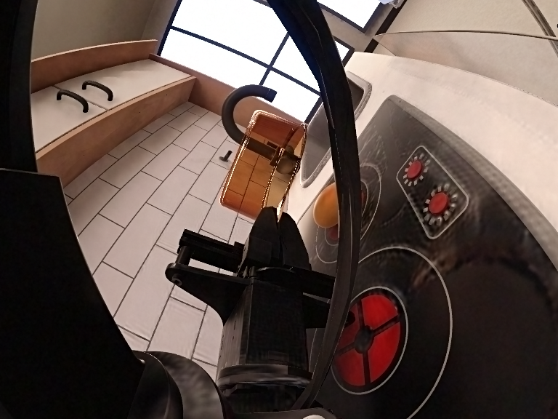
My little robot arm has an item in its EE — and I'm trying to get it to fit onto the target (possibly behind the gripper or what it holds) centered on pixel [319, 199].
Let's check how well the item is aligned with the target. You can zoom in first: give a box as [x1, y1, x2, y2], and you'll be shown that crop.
[230, 100, 380, 250]
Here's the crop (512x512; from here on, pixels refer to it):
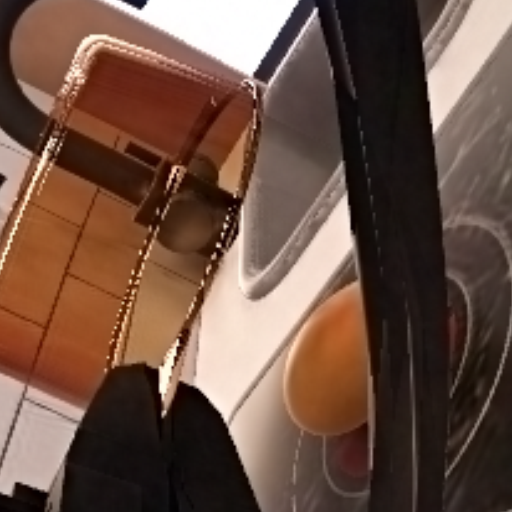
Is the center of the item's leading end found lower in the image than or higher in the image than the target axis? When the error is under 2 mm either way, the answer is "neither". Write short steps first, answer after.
Leading end at (178, 253), target at (304, 339)
Gap along the axis ≈ 36.1 mm
Pushed straight on, it lands at (312, 321)
Its miss has a component of 19.7 px toward the top of the picture
Scale that way ≈ 4.2 px/mm
Offset = 19.7 / 4.2 = 4.7 mm
Answer: higher
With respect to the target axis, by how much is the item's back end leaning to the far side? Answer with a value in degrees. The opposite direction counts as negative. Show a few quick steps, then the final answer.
If it were straight, the item would be seen about 81° from end-on
It's seen about 79° from end-on
Its back end leans 81 - 79 = 2° to the near side, so its leading end points to the far side
Answer: -2
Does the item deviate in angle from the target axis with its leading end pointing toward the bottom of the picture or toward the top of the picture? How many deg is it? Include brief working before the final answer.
Leading end at (178, 253)
30 mm back along its center line: (55, 204)
If it were straight, that would be at (59, 194)
The difference has a component of 11.2 px toward the bottom of the picture
At about 4.47 px/mm, that's 11.2 / 4.47 = 2.5 mm
Its back end leans asin(2.5 / 30) = 5° that way, so its leading end points toward the top of the picture
Answer: up, 5 degrees
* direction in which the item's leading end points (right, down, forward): [0.91, 0.34, 0.23]
